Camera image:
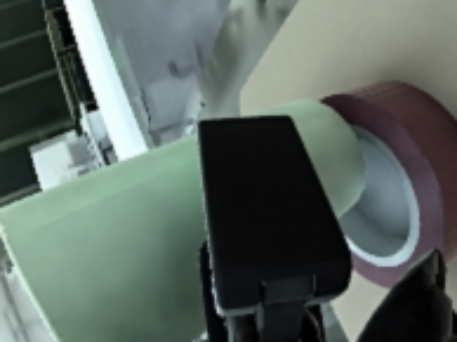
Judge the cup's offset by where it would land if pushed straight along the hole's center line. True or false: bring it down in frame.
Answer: True

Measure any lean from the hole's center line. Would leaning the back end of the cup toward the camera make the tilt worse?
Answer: Yes

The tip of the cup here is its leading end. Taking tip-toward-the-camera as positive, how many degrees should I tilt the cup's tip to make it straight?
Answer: 8 degrees

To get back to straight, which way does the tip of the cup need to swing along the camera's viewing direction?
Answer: Toward the camera

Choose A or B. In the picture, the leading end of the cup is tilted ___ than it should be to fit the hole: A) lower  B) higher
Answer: B

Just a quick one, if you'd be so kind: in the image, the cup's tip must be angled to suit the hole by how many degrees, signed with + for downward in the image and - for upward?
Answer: +6°

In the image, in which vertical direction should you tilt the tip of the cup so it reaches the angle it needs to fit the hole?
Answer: Down
